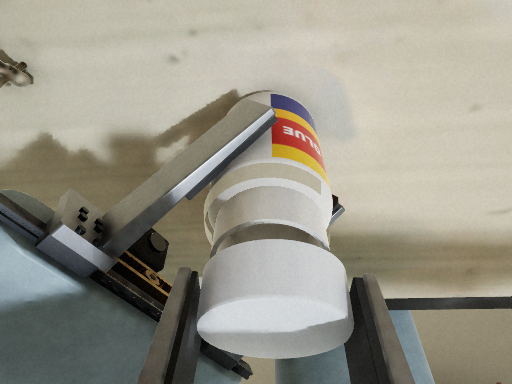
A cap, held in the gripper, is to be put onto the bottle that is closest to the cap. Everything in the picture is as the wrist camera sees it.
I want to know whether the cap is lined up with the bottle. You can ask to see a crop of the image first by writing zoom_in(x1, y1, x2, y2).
zoom_in(180, 160, 400, 380)
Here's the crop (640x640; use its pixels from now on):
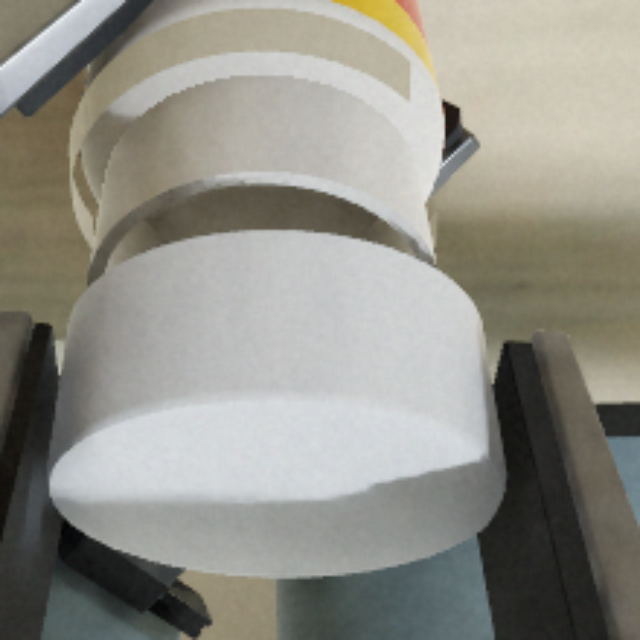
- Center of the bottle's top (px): (262, 301)
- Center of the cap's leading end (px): (273, 349)
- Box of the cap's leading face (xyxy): [67, 231, 483, 437]
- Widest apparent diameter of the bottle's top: 354 px
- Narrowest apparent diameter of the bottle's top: 231 px
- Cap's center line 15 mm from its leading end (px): (274, 464)
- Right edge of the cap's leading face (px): (481, 350)
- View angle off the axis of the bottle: 50 degrees
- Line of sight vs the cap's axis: 61 degrees
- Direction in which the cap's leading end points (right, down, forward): [0.03, -0.73, 0.68]
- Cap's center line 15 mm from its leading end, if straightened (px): (274, 455)
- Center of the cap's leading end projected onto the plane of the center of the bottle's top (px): (272, 305)
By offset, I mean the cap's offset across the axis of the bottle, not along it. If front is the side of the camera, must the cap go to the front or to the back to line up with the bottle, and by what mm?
To the front, 1 mm.
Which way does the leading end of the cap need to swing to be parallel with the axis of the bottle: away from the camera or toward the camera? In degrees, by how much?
Away, 8 degrees
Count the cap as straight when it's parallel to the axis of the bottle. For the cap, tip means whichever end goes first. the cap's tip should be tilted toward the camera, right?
no
